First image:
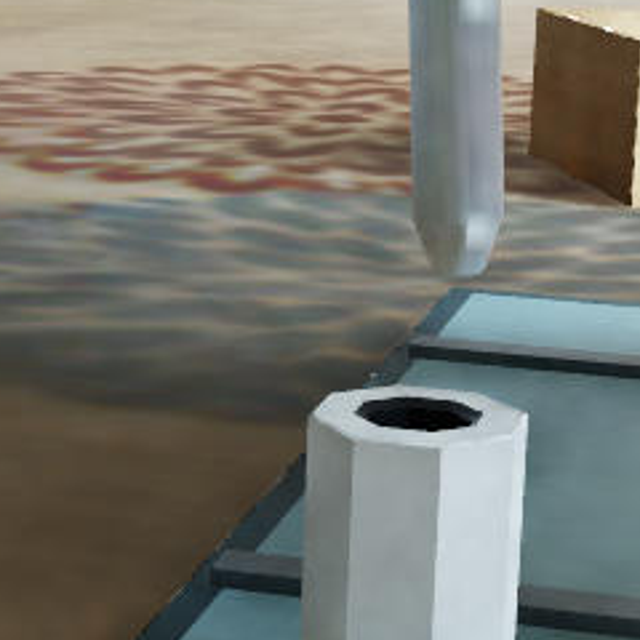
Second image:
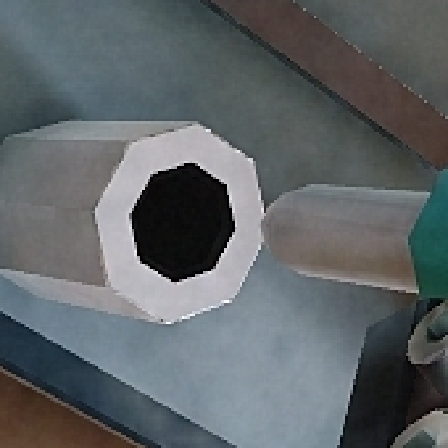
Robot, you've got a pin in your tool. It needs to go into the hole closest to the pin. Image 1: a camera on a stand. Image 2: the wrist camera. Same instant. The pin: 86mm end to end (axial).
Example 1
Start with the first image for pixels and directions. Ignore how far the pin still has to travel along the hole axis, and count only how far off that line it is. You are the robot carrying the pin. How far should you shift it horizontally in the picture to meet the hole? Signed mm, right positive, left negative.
-4 mm

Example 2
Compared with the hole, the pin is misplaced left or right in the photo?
Right
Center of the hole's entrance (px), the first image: (418, 413)
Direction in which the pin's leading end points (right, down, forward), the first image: [0.03, 0.97, 0.23]
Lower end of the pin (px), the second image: (280, 226)

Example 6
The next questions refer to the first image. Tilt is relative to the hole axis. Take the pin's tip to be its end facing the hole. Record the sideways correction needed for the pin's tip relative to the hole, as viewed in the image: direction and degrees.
Left, 4°
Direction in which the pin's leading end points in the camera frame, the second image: [-0.55, 0.07, 0.83]

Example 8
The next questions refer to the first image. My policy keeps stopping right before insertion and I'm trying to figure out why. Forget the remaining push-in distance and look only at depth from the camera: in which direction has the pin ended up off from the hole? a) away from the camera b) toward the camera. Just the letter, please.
a

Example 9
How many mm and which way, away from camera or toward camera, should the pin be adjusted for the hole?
2 mm toward the camera.
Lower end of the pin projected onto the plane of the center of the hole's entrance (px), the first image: (452, 411)
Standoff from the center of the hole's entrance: 15 mm
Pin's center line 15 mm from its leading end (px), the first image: (456, 131)

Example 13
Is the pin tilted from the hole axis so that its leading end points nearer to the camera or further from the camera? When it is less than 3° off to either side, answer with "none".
none
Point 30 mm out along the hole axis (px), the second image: (324, 237)
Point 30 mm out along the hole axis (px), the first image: (431, 134)
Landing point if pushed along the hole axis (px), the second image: (212, 219)
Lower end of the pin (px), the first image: (459, 271)
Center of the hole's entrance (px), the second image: (183, 222)
